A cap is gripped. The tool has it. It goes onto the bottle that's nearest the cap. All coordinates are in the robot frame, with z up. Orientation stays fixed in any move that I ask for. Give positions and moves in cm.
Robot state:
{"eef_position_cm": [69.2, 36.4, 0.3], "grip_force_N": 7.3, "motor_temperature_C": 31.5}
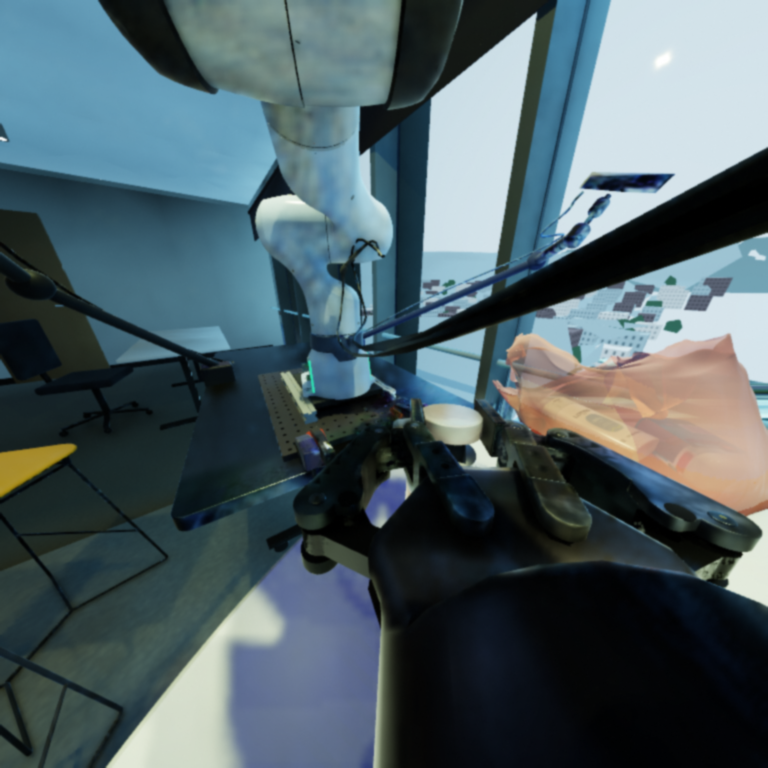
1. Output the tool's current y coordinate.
36.4 cm
